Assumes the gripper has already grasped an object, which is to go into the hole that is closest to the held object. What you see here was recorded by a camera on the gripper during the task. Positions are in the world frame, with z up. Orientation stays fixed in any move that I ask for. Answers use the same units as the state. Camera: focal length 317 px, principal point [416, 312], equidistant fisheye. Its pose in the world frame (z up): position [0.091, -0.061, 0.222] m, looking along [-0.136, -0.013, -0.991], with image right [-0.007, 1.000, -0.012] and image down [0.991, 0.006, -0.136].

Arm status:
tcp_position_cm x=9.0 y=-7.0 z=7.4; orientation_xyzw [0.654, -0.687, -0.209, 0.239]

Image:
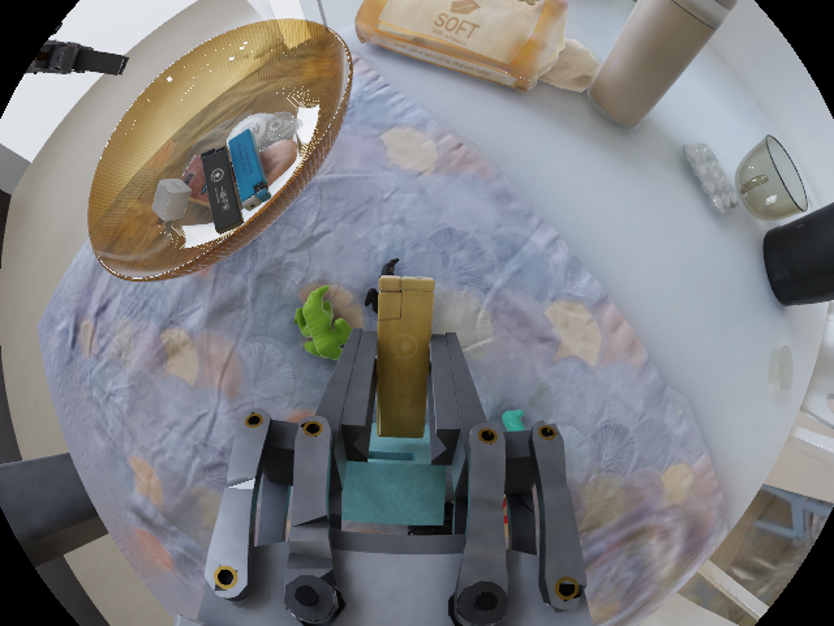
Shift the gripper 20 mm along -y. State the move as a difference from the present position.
x=0.0 y=-2.0 z=0.0
